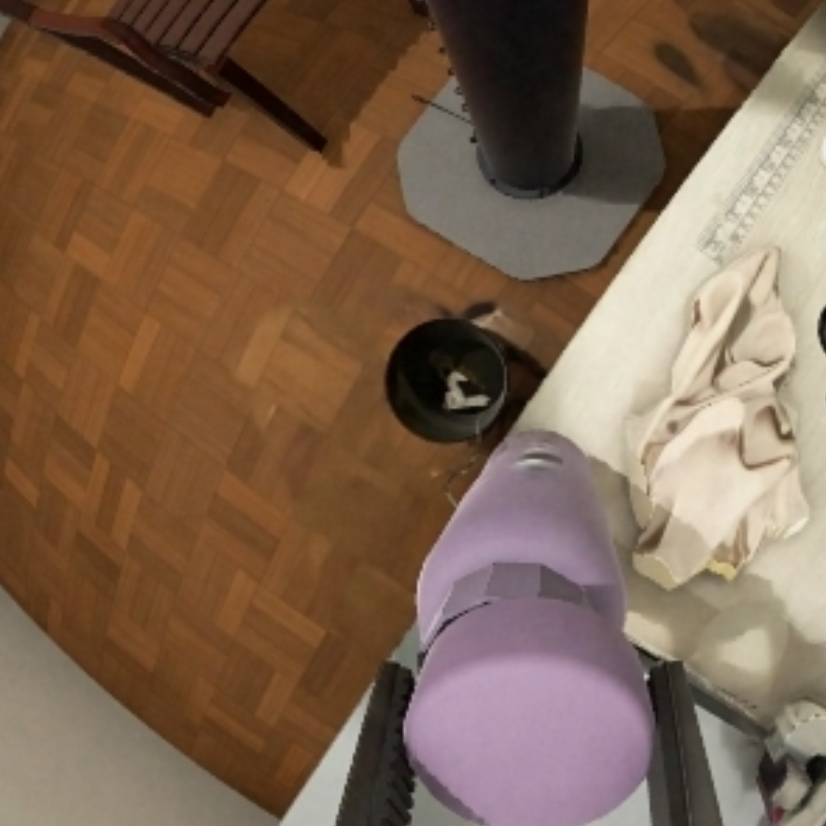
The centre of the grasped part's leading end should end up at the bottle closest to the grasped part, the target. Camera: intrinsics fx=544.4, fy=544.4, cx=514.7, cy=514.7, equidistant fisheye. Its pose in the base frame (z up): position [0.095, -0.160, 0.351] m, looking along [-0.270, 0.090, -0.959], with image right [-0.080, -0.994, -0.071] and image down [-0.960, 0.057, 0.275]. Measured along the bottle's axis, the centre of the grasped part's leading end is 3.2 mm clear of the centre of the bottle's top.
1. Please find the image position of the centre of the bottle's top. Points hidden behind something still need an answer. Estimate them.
[510, 681]
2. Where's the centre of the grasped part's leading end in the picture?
[532, 689]
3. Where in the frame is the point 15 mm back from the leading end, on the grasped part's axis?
[530, 729]
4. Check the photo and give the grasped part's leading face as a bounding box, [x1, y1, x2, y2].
[424, 593, 642, 765]
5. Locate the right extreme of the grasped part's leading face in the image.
[640, 697]
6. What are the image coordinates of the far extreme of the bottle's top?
[503, 752]
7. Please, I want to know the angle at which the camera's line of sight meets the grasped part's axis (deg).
39
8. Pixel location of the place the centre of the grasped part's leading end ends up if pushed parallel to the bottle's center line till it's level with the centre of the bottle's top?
[533, 683]
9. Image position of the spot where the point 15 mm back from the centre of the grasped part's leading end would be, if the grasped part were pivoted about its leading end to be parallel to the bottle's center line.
[529, 726]
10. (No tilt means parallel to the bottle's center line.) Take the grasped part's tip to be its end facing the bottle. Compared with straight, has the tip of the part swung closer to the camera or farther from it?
closer
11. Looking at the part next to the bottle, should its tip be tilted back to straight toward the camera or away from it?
Its tip should be tilted back away from the camera.
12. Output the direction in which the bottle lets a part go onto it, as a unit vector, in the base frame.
[0.00, 0.00, -1.00]
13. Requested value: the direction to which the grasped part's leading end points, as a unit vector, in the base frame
[0.07, 0.01, -1.00]
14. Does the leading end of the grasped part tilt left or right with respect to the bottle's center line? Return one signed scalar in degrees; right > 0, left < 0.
-1
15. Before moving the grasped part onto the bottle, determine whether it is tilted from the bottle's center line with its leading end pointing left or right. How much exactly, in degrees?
1 deg left
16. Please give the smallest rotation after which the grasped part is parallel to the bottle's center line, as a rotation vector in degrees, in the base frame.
[-1, 4, 0]
